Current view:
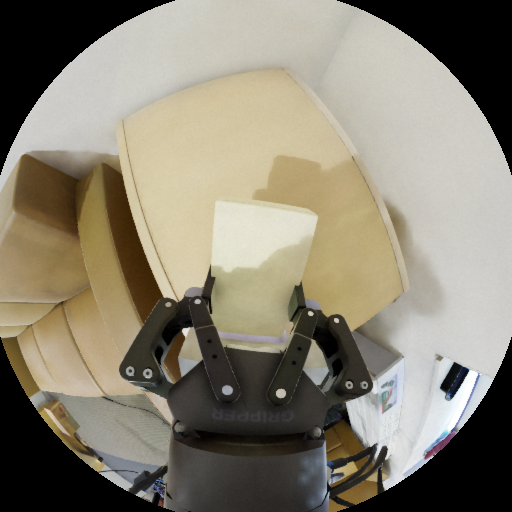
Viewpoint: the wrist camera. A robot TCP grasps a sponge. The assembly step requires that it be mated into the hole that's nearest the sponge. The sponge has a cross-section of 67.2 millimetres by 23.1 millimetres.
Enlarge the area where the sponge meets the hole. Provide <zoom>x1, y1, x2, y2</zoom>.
<zoom>130, 150, 340, 360</zoom>
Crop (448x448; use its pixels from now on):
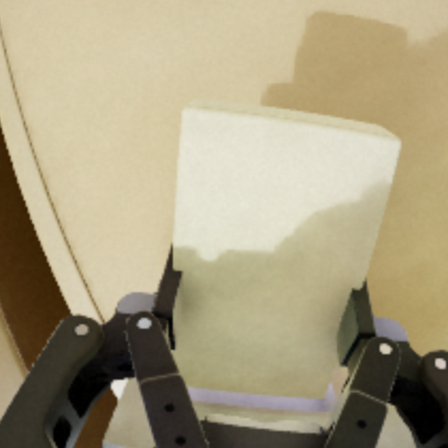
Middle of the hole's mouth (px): (257, 386)
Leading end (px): (249, 376)
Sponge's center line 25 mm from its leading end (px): (256, 336)
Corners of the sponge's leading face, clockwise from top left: (179, 350), (319, 365), (324, 400), (171, 386)
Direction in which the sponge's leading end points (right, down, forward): [-0.14, 0.90, 0.41]
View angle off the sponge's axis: 44°
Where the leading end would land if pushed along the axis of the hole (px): (247, 385)
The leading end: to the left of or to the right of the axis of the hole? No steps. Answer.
Left
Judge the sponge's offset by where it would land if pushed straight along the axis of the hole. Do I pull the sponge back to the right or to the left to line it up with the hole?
right
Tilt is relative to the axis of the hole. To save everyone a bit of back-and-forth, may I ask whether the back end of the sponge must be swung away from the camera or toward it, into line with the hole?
Away
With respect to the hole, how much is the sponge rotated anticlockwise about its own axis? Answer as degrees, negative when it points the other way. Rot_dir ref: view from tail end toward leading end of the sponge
0
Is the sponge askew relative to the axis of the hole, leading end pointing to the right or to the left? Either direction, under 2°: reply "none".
none
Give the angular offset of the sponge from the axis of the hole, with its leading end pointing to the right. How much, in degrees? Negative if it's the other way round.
-1
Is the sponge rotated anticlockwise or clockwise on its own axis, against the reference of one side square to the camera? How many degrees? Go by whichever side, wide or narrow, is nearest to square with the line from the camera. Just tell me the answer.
6° anticlockwise
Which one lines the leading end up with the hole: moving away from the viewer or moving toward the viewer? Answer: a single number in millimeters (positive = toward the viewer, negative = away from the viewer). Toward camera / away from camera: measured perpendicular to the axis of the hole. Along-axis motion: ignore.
-0.4
